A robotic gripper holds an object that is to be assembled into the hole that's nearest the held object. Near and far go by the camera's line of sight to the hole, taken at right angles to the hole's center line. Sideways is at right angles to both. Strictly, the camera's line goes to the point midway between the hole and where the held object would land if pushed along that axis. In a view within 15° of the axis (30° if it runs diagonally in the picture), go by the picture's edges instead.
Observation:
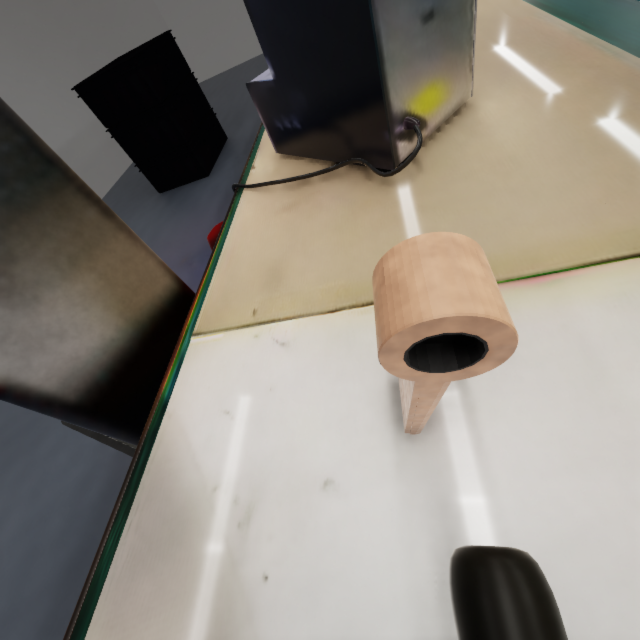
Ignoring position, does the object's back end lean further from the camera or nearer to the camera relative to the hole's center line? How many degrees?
1.7° nearer
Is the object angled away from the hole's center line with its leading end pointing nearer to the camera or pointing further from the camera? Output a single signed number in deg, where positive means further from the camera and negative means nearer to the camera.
1.7
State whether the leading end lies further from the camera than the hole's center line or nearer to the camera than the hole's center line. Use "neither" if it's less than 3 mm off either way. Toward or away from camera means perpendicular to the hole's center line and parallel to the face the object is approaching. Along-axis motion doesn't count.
nearer
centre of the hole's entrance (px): (444, 354)
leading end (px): (489, 547)
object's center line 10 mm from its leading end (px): (507, 625)
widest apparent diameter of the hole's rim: 79 px
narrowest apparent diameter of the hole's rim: 36 px
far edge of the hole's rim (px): (448, 371)
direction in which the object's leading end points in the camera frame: [0.06, -0.78, 0.62]
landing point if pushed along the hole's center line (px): (442, 342)
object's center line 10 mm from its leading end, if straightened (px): (506, 625)
